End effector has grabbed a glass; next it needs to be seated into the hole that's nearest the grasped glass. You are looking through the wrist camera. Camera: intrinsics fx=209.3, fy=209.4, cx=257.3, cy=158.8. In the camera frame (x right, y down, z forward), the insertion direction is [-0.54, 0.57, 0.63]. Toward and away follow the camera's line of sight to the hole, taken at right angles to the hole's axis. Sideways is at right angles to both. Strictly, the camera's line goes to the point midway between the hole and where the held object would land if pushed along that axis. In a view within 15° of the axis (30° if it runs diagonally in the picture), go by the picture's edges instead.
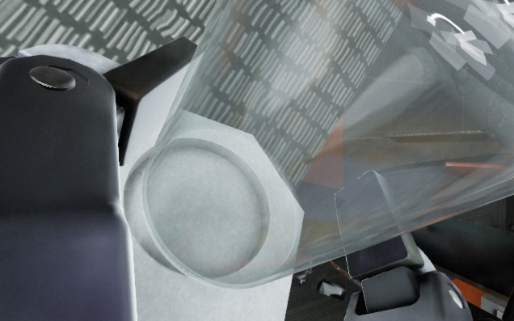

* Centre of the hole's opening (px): [209, 195]
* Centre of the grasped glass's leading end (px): [233, 194]
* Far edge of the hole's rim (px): [243, 160]
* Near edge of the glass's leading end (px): [172, 265]
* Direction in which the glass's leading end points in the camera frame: [-0.54, 0.55, 0.64]
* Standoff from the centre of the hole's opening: 22.2 mm
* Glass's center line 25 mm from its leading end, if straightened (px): [261, 166]
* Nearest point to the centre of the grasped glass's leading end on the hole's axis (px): [226, 175]
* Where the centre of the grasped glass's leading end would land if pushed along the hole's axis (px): [214, 212]
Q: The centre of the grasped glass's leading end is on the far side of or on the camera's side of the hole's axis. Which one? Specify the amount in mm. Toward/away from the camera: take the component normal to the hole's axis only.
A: 6.2 mm to the camera's side
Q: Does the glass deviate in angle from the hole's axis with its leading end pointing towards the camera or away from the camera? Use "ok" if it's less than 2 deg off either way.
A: ok
